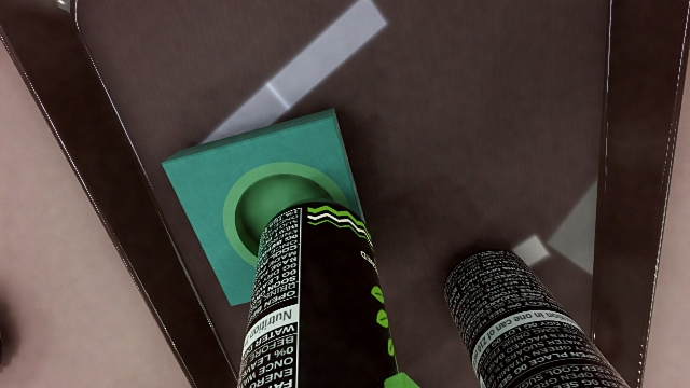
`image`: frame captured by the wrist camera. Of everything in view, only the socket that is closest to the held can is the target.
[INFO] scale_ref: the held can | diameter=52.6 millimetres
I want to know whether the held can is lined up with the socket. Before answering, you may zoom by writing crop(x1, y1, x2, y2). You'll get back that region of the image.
crop(160, 88, 460, 388)
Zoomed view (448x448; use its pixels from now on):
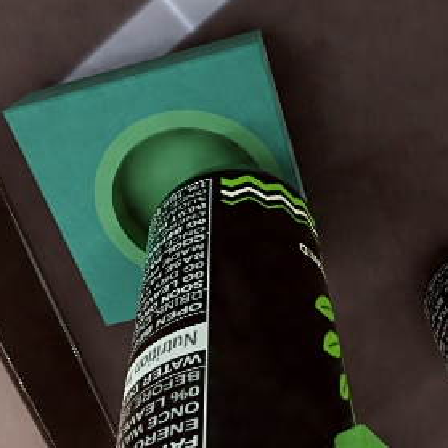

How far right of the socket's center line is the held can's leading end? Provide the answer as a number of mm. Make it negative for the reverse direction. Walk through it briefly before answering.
Leading end at [232, 214], socket at [191, 201]
Gap along the axis ≈ 8.2 mm
Pushed straight in, it lands at [234, 203]
Its miss has a component of 42.6 px right
Scale that way ≈ 2.88 px/mm
Offset = 42.6 / 2.88 = 14.8 mm
So: +14.8

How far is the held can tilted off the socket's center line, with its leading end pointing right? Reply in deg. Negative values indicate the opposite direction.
-7

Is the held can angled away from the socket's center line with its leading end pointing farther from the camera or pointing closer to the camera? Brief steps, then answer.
If it were straight, the held can would be seen about 29° from end-on
It's seen about 42° from end-on
Its back end leans 42 - 29 = 13° farther from the camera, so its leading end points closer to the camera
So: Closer

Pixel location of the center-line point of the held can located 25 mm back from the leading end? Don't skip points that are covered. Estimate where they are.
[234, 270]

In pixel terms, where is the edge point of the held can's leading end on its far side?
[220, 259]

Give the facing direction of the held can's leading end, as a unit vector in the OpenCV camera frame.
[-0.08, -0.59, 0.81]

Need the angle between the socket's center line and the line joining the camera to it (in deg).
29

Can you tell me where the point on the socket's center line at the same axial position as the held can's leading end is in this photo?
[187, 213]

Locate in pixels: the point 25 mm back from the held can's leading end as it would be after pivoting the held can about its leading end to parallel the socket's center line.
[227, 256]
